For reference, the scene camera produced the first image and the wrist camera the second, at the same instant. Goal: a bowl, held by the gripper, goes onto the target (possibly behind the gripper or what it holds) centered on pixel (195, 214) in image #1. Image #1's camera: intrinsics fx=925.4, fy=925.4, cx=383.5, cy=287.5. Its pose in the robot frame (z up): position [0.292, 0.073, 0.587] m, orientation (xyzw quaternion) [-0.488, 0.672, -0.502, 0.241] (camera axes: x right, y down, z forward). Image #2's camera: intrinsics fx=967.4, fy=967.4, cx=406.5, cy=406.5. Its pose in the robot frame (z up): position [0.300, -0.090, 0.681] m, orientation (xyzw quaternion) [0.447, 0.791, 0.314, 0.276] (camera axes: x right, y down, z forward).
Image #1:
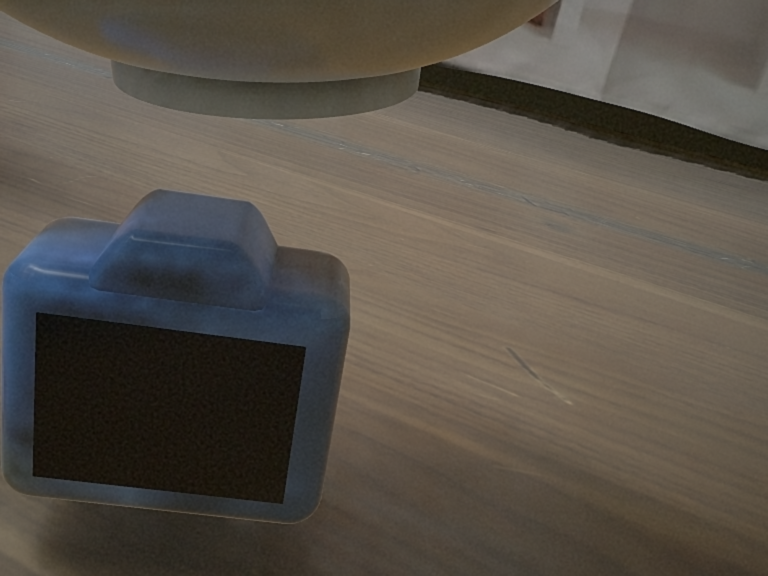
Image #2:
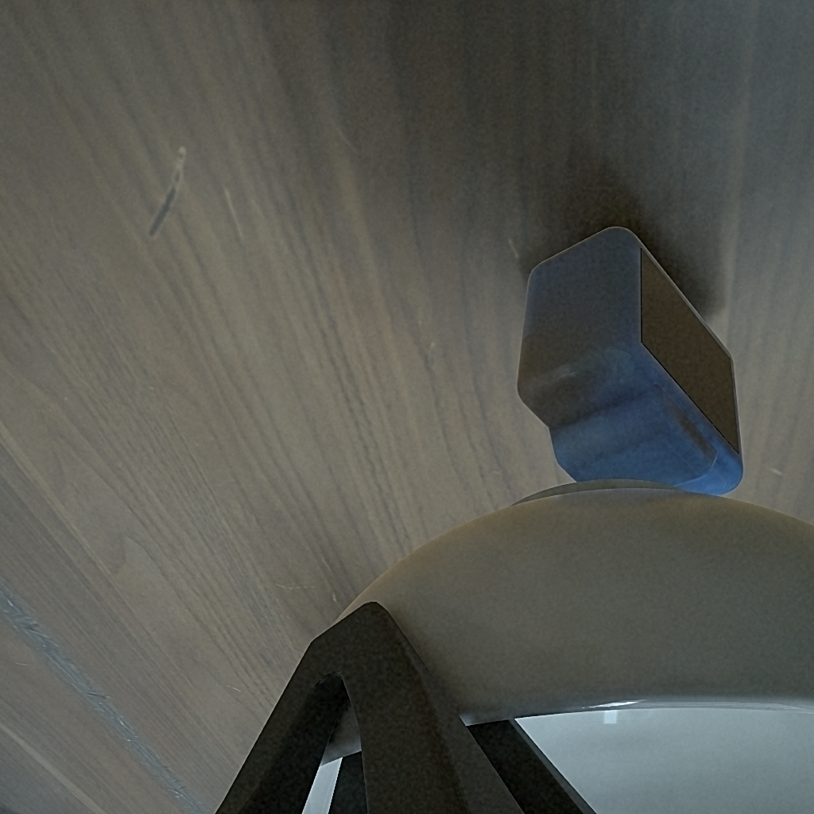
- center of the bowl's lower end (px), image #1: (268, 76)
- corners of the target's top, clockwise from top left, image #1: (152, 183), (258, 199), (244, 250), (119, 232)
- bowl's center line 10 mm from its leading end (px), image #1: (268, 20)
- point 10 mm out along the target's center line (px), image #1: (199, 164)
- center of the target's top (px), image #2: (632, 473)
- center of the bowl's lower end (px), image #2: (601, 547)
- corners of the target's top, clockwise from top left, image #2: (557, 467), (663, 429), (708, 479), (604, 513)
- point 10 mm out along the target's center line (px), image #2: (632, 505)
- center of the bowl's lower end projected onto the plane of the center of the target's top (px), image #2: (604, 451)
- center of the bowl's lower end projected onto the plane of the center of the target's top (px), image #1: (251, 220)
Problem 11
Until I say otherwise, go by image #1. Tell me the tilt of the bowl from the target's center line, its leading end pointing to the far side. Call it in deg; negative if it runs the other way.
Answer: 3
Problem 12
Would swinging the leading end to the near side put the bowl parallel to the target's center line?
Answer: yes
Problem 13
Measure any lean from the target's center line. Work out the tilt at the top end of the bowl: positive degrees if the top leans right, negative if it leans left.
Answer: -7°
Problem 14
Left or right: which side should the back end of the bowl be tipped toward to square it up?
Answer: Right
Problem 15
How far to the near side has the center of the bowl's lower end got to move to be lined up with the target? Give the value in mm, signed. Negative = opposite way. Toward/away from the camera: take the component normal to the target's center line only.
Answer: 0.3
